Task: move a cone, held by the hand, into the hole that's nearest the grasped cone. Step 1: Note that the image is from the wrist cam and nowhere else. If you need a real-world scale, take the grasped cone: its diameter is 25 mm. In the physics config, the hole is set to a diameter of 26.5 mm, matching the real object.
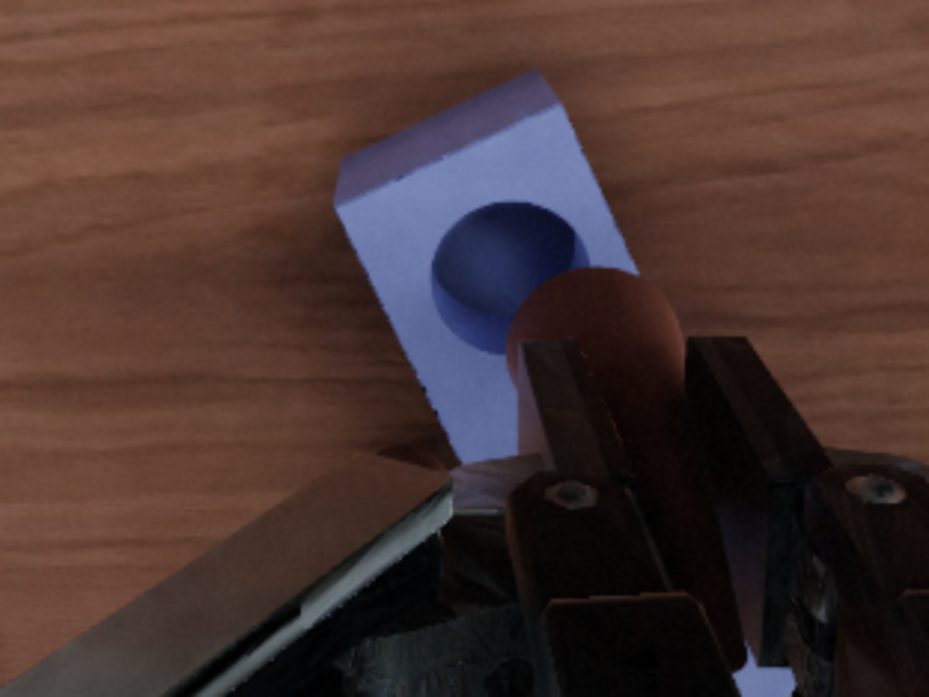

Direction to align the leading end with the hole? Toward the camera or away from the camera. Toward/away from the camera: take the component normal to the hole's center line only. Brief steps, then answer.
Leading end at (593, 350), hole at (510, 279)
Gap along the axis ≈ 32.0 mm
Pushed straight in, it lands at (565, 282)
Its miss has a component of 20.7 px away from the camera
Scale that way ≈ 5.81 px/mm
Offset = 20.7 / 5.81 = 3.6 mm
Final answer: toward
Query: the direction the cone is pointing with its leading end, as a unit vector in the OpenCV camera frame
[0.01, -0.24, 0.97]
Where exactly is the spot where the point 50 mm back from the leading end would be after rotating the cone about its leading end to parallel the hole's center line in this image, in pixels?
(660, 514)
